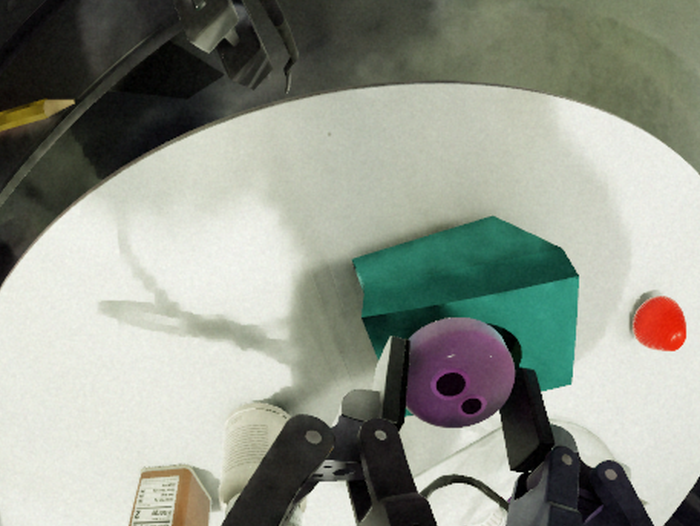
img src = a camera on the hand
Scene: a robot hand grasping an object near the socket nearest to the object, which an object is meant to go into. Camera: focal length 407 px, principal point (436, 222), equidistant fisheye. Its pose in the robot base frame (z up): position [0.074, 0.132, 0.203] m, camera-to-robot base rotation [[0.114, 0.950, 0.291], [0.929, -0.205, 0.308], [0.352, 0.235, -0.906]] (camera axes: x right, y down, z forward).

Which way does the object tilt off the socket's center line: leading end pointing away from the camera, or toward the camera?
away
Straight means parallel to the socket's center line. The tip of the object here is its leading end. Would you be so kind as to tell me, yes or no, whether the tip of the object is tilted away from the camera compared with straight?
Yes
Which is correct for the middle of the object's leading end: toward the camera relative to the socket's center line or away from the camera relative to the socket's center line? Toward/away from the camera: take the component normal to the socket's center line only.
toward
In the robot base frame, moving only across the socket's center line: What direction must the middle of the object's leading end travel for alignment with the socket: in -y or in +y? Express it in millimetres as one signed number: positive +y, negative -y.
7.3
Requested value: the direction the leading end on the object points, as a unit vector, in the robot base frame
[0.03, 0.25, -0.97]
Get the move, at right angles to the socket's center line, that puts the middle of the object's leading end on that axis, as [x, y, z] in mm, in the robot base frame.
[15.6, 7.3, -1.1]
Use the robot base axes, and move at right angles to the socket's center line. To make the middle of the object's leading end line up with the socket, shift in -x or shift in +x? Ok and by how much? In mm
+x, 15.6 mm
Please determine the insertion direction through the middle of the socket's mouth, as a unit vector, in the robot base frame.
[-0.21, 0.30, -0.93]
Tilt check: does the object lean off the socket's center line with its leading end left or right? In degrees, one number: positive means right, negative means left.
-4
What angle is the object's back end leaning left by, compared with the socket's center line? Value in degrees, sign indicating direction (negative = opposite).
-4
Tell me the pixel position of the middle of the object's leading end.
(452, 365)
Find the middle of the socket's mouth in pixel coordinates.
(466, 363)
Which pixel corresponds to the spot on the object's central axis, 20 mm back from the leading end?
(460, 395)
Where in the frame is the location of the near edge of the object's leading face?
(443, 316)
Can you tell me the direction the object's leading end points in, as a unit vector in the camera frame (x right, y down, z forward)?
[-0.11, -0.25, 0.96]
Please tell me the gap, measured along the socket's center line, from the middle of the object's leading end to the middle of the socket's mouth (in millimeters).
13.7 mm
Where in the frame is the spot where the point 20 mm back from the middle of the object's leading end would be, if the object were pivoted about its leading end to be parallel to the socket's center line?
(457, 405)
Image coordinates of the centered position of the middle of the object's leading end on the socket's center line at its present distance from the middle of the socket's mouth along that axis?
(470, 386)
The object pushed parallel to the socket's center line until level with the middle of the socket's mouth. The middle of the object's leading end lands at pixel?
(449, 341)
